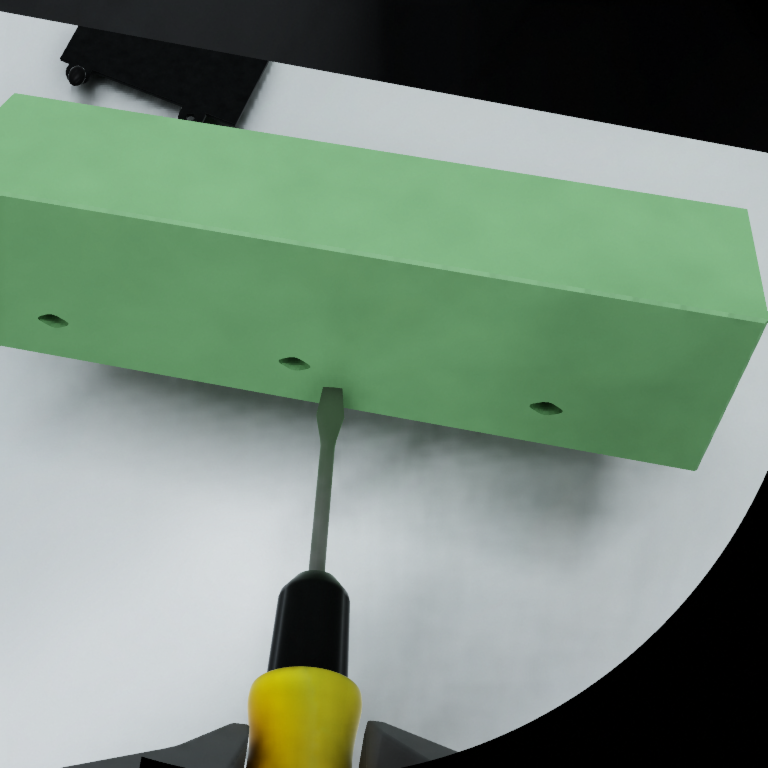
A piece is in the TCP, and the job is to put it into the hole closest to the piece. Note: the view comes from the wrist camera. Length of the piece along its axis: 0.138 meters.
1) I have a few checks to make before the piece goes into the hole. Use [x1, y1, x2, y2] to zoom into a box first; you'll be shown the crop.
[270, 350, 450, 530]
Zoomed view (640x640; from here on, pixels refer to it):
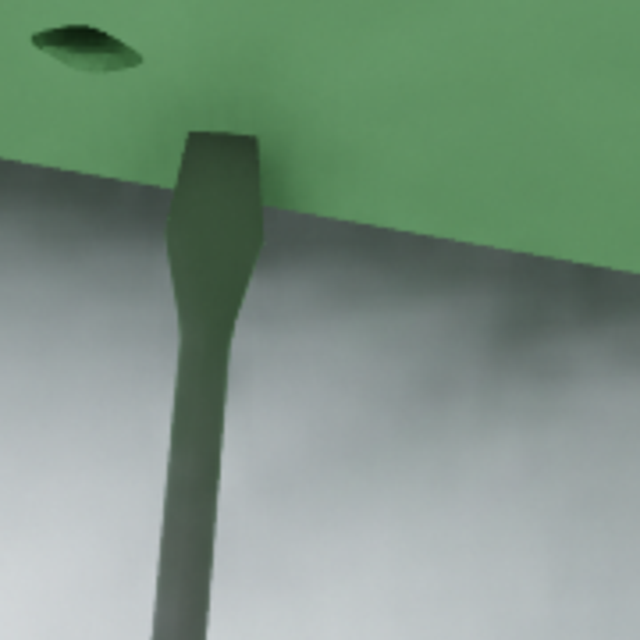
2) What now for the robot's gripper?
Tilt the piece's back end 9° left, pivoting on its leading end. Shift the piece 9.0 mm left and 1.1 mm toward the camera. Then guide it straight in.
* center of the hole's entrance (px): (86, 49)
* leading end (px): (222, 135)
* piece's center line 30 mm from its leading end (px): (186, 554)
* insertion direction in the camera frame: [0.18, -0.68, 0.71]
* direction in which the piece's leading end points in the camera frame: [0.02, -0.71, 0.71]
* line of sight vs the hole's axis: 45°
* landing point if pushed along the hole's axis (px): (229, 113)
